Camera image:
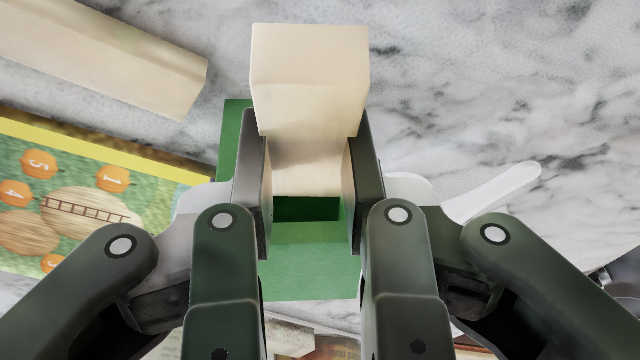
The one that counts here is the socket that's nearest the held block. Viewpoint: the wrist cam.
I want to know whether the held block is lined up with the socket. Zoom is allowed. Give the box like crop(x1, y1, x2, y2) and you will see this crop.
crop(140, 0, 460, 320)
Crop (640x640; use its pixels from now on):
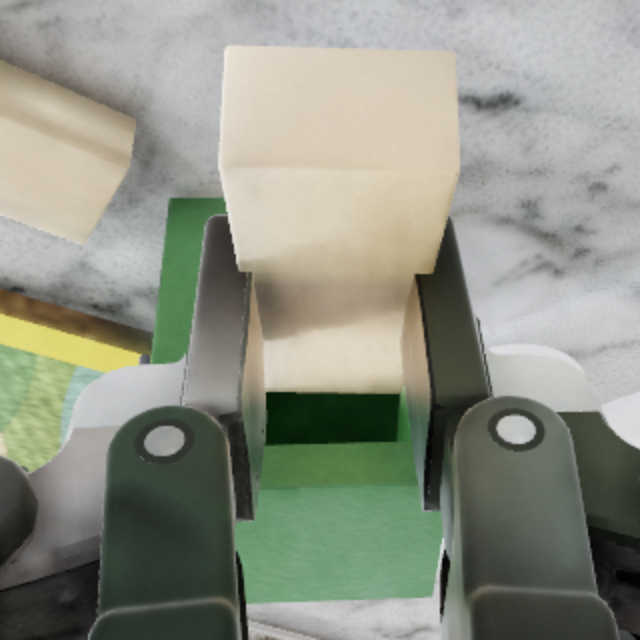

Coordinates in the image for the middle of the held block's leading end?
[332, 353]

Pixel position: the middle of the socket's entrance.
[329, 400]

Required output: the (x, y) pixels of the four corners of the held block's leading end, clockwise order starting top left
[264, 314], [400, 316], [401, 394], [261, 392]

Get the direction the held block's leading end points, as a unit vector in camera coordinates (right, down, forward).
[-0.04, 0.33, 0.94]

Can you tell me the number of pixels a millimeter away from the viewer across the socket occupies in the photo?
4.5

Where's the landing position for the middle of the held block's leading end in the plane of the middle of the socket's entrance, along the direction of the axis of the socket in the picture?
[332, 385]

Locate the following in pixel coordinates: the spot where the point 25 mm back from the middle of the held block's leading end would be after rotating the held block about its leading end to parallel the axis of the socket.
[330, 253]

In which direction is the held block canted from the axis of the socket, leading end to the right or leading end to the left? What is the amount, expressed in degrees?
Left, 1 degree

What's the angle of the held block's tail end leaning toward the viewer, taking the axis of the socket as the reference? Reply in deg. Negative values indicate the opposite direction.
19

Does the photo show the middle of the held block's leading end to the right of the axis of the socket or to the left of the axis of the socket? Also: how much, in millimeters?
Right, 0.5 mm

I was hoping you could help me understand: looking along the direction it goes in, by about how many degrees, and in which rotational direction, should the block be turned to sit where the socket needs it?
2° counterclockwise

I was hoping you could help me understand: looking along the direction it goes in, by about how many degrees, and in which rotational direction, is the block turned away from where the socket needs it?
2° clockwise

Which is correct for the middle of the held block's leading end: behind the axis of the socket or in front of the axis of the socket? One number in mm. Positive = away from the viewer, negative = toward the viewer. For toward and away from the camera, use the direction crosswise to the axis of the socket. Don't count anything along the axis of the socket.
3.4

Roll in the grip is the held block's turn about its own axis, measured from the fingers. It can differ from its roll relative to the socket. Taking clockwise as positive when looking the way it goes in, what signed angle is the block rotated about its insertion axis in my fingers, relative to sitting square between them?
2°

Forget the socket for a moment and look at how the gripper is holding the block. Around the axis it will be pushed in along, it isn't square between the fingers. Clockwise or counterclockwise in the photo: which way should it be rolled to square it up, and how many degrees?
counterclockwise, 2 degrees

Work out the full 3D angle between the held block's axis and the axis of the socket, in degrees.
19 degrees
